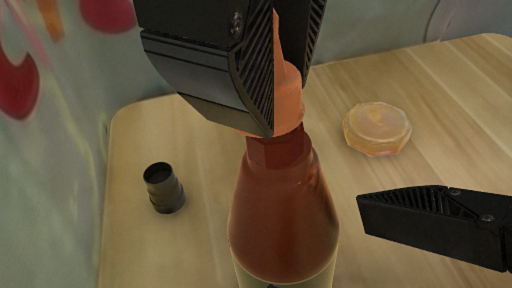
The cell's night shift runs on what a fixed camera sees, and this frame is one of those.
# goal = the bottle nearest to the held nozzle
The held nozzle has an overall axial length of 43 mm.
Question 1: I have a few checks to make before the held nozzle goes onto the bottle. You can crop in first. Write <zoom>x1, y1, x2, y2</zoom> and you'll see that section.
<zoom>190, 30, 320, 160</zoom>
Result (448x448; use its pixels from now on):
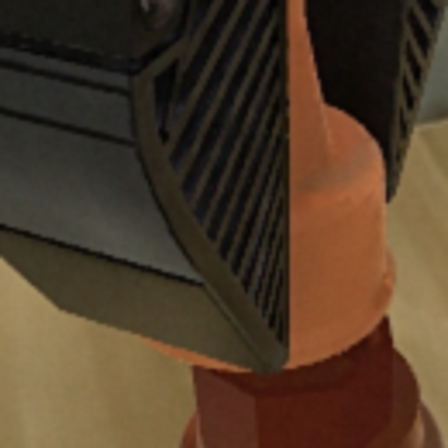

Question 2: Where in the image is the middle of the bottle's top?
x=287, y=322

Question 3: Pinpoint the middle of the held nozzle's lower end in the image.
x=253, y=284

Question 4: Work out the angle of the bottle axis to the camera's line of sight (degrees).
47

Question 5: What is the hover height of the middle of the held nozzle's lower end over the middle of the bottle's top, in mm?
5

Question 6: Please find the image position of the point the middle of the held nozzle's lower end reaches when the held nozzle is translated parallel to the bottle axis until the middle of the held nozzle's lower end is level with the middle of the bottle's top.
x=255, y=315

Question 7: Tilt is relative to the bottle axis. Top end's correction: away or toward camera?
toward

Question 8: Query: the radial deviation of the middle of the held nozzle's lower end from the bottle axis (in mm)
4
